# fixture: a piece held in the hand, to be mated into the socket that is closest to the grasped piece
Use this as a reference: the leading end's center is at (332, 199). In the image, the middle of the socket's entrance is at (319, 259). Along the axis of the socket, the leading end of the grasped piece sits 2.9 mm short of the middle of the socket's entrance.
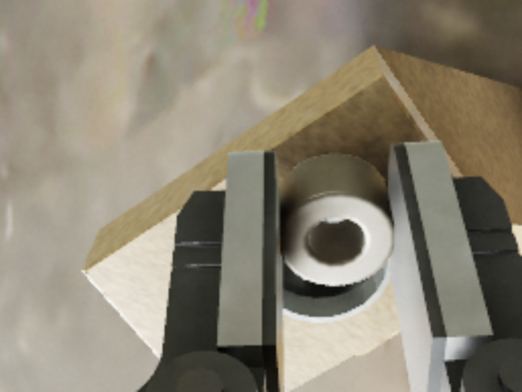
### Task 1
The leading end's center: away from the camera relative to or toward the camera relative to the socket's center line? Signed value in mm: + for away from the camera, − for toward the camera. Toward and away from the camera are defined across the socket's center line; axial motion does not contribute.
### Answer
-12

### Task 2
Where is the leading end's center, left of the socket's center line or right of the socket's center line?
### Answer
Right

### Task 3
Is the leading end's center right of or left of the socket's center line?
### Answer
Right

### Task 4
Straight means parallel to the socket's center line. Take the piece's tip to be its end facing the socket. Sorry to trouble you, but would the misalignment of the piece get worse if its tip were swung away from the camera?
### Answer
No

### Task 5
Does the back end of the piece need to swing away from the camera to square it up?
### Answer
No

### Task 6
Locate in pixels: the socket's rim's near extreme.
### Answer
(315, 197)

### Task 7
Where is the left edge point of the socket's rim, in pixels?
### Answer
(252, 263)

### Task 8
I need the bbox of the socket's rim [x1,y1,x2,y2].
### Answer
[251, 197, 388, 317]

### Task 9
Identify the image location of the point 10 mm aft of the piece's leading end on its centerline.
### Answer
(336, 239)

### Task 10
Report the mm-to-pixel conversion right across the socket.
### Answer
6.3

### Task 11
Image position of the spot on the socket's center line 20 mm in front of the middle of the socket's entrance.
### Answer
(323, 326)

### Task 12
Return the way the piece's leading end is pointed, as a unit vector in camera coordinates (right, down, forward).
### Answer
[0.03, -0.59, 0.81]
